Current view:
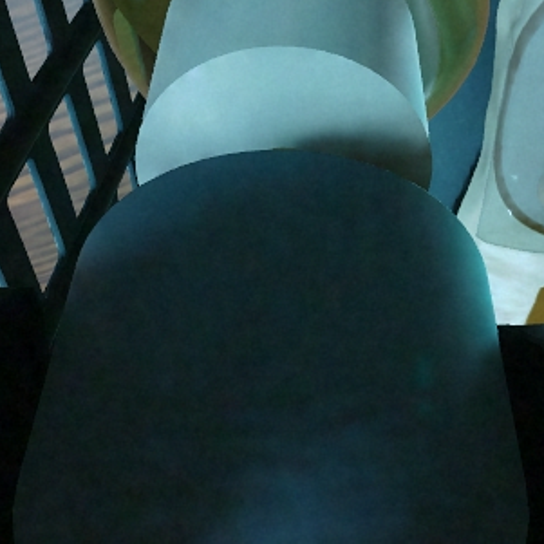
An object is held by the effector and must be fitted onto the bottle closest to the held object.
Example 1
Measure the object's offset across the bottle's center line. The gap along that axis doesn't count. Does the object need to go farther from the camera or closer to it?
Closer to the camera, by 3.1 mm.
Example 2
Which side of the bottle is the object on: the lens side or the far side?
the far side
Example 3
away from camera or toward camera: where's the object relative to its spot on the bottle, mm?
away from camera, 3.1 mm
